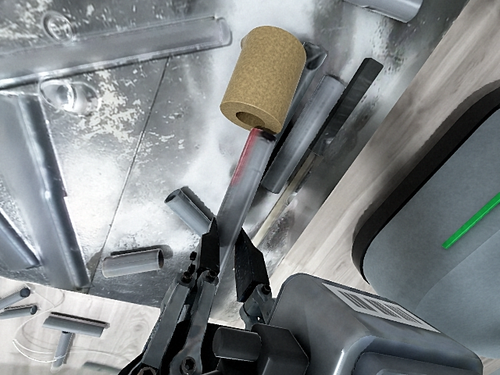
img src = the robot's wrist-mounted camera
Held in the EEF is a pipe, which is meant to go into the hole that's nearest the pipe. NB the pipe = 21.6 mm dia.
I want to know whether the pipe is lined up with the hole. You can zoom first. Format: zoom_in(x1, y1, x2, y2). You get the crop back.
zoom_in(180, 80, 330, 230)
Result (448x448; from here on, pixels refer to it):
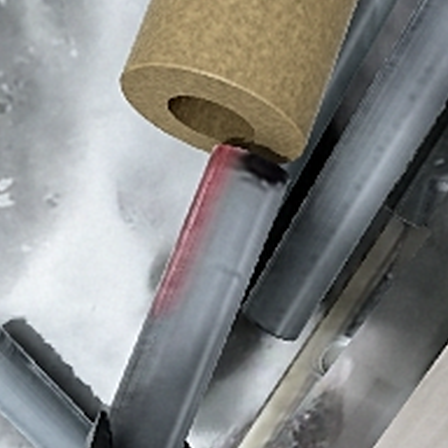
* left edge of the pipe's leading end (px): (213, 147)
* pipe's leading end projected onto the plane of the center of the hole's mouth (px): (256, 151)
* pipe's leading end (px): (251, 163)
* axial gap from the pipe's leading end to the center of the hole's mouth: 3 mm
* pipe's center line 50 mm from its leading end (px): (180, 341)
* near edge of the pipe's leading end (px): (256, 154)

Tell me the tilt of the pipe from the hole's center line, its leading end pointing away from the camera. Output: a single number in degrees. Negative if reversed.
-5

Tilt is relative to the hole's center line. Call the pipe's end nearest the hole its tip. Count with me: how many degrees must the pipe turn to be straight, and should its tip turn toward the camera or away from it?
5 degrees, away from the camera.
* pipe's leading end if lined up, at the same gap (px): (206, 133)
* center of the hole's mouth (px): (211, 120)
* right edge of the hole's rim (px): (254, 137)

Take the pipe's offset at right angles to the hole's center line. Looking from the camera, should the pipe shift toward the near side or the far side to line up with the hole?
Near side

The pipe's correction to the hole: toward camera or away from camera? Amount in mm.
Toward camera, 9 mm.
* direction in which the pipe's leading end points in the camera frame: [0.37, -0.93, 0.00]
